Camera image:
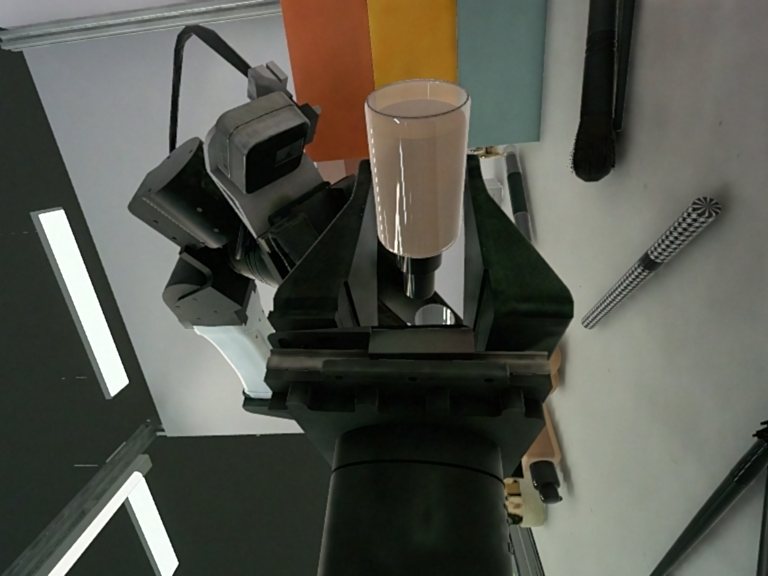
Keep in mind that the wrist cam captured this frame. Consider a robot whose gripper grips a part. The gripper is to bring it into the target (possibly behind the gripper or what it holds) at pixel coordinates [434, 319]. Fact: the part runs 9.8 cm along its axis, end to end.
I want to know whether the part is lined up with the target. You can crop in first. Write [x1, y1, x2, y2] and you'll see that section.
[290, 180, 470, 360]
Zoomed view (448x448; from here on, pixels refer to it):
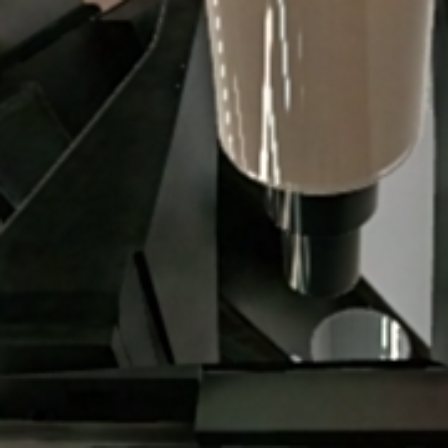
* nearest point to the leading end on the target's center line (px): (363, 270)
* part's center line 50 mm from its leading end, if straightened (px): (322, 78)
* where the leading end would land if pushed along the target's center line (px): (322, 348)

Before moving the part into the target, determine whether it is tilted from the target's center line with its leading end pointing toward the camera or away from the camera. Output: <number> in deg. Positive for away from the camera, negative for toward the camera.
-1.1
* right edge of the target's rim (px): (407, 347)
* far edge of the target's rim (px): (360, 310)

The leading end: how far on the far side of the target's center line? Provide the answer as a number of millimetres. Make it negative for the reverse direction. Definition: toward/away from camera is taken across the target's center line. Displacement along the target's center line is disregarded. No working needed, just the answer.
-1
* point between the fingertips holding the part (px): (323, 14)
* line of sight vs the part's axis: 44.2 degrees
